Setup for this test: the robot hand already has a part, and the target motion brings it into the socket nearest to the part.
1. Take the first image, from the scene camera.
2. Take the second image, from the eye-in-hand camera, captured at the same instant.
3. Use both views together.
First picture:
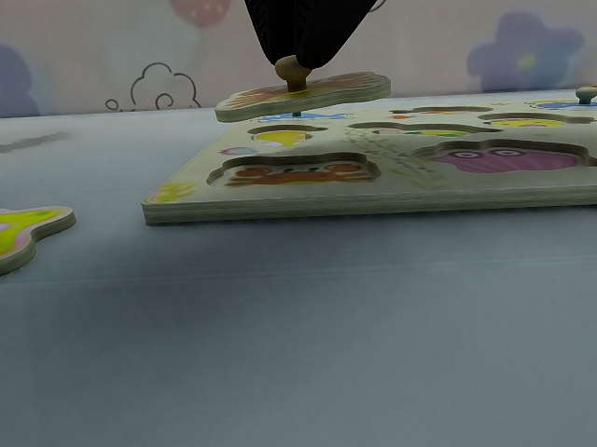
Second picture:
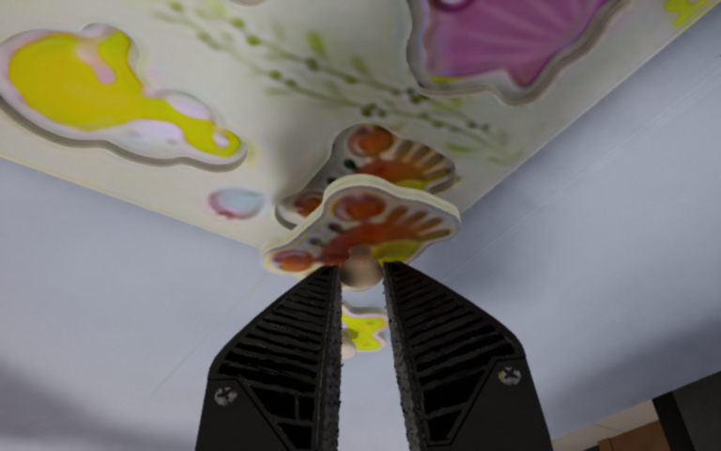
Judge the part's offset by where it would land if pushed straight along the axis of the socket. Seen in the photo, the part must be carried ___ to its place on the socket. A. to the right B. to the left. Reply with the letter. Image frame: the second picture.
A
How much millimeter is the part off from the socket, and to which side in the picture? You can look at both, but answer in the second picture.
2.9 mm to the left
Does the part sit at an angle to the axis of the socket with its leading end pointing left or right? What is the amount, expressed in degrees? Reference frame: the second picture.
0°
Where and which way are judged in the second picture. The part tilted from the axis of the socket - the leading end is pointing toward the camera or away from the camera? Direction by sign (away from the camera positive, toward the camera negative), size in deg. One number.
-8
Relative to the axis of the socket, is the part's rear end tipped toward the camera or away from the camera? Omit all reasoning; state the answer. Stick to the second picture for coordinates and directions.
away
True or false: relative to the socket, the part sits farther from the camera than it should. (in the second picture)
False
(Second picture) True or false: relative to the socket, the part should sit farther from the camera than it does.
True
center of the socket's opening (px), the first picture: [293, 167]
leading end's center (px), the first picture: [302, 99]
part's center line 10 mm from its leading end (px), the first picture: [297, 70]
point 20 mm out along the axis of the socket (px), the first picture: [290, 111]
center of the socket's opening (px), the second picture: [362, 196]
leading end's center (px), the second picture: [355, 236]
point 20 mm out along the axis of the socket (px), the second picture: [365, 242]
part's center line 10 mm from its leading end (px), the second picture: [356, 265]
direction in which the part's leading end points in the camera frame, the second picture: [-0.05, -0.85, 0.52]
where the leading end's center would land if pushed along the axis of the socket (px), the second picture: [352, 181]
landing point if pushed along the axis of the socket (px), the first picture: [304, 162]
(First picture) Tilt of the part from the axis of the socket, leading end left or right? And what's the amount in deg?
6° right
